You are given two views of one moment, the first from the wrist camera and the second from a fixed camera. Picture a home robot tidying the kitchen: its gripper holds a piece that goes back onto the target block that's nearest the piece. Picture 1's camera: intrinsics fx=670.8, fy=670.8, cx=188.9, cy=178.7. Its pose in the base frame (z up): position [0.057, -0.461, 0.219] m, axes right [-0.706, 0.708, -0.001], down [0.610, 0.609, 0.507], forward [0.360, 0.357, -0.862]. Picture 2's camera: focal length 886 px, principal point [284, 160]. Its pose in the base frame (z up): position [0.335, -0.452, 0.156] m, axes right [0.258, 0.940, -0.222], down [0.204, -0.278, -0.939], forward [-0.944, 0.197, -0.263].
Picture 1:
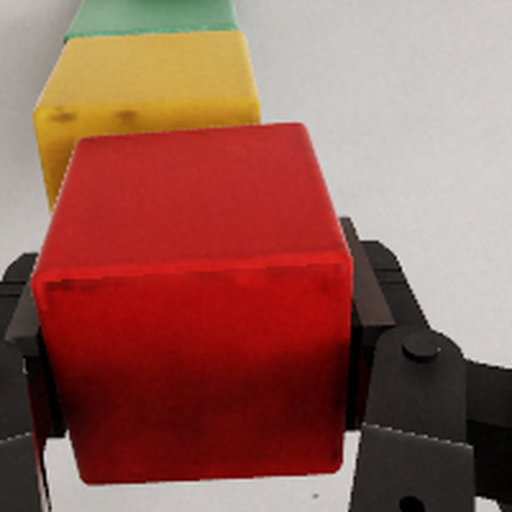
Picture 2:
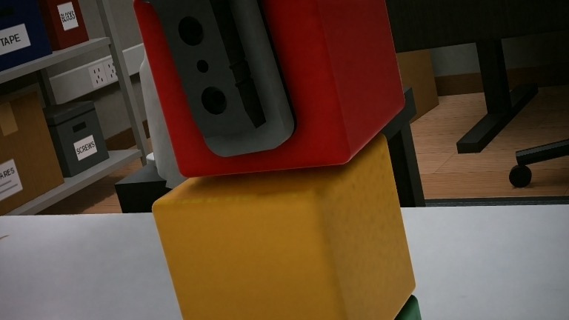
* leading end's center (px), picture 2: [297, 143]
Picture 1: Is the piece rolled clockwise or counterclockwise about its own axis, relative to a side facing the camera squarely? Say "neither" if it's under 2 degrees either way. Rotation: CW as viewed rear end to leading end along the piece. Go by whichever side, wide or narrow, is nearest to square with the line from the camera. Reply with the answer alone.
counterclockwise
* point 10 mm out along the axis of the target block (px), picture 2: [261, 127]
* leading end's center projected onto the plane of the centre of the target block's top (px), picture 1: [198, 217]
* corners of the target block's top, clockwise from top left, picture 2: [147, 203], [237, 142], [385, 129], [313, 193]
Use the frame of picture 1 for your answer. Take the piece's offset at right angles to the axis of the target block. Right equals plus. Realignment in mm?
-10 mm
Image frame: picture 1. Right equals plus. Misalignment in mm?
10 mm
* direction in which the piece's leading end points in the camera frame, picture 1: [0.01, -0.50, 0.86]
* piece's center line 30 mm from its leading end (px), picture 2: [271, 32]
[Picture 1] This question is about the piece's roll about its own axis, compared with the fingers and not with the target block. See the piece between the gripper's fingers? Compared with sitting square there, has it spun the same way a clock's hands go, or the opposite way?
It has spun the opposite way to a clock's hands, by 2°.
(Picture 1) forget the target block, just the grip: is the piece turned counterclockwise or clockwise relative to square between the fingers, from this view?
counterclockwise
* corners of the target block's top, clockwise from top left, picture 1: [29, 112], [260, 102], [259, 284], [63, 292]
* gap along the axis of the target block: 2 mm
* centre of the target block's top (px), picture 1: [153, 205]
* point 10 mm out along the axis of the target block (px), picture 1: [151, 231]
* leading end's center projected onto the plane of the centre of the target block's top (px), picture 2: [299, 151]
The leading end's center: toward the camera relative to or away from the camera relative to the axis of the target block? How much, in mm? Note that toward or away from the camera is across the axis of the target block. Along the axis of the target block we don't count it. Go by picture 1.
away, 3 mm
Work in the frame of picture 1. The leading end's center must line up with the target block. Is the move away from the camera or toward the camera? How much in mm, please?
toward, 3 mm
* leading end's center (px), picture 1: [198, 223]
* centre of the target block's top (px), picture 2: [270, 164]
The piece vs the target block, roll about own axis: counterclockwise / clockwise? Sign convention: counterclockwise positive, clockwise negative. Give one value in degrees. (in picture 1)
2
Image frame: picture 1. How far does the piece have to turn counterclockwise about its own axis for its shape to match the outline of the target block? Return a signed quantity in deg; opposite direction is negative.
-2
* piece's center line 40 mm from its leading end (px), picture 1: [200, 357]
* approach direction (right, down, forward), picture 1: [0.00, -0.51, 0.86]
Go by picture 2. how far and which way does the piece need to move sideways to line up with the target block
8 mm left
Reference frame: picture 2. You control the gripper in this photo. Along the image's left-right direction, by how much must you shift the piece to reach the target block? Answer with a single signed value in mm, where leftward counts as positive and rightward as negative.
+8 mm
